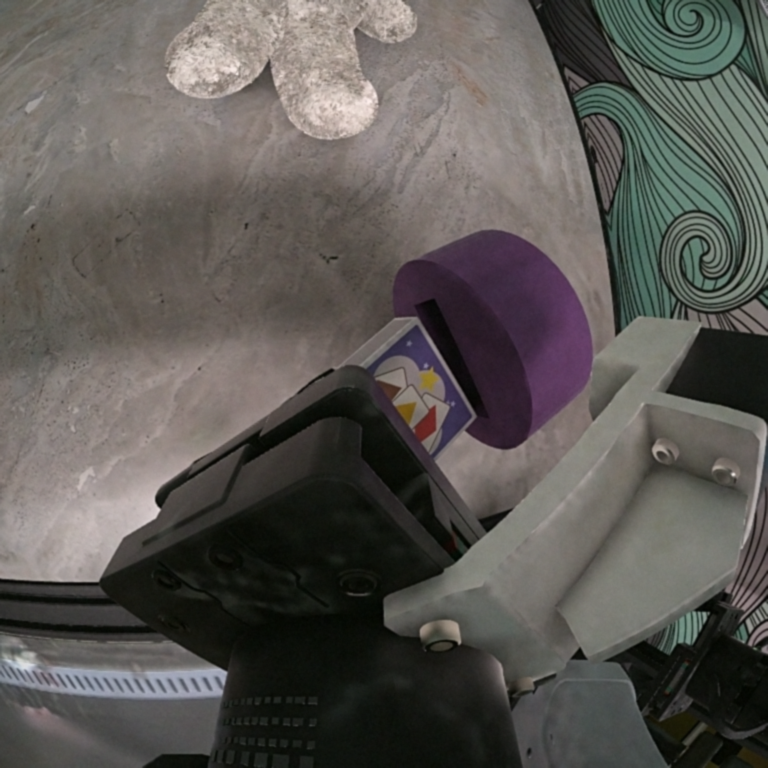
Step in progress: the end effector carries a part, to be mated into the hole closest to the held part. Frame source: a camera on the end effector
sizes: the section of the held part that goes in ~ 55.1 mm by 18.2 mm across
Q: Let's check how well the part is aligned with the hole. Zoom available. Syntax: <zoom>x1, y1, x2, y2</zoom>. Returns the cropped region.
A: <zoom>310, 230, 540, 460</zoom>
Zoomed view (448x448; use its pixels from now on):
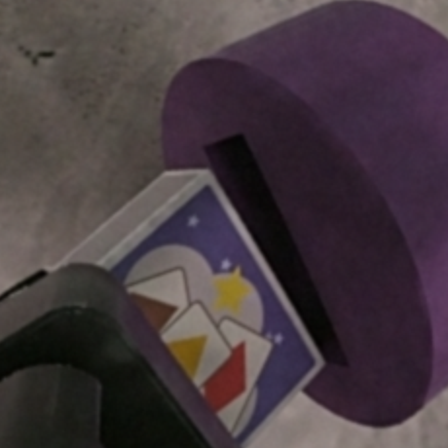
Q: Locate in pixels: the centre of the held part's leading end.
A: [250, 267]
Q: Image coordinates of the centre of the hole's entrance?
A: [276, 254]
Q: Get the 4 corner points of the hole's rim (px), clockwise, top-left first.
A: [202, 146], [242, 132], [351, 368], [303, 356]
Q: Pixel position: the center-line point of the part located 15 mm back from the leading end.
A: [205, 311]
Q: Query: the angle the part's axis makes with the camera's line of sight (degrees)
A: 65.6
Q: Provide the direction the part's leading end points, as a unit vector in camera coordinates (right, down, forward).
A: [0.71, -0.65, 0.29]
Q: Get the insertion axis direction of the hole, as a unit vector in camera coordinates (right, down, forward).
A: [0.83, -0.49, 0.26]
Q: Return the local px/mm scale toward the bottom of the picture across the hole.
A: 4.4
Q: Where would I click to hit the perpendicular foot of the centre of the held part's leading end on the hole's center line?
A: [251, 270]
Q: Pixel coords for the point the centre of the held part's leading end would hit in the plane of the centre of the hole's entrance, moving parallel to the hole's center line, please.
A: [275, 252]
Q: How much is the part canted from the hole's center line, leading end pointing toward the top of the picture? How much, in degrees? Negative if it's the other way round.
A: 11.3
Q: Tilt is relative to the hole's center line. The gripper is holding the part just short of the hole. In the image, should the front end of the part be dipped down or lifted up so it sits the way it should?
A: down
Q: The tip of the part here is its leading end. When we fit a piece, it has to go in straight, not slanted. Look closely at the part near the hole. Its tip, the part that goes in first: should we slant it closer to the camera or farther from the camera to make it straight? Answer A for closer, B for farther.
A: A
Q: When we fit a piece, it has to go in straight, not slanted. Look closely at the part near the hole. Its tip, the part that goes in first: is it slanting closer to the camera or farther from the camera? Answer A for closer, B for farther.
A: B
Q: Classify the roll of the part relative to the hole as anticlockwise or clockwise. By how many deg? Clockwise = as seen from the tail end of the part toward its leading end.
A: 8.6° clockwise
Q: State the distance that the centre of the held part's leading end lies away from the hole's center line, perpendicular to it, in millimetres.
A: 1
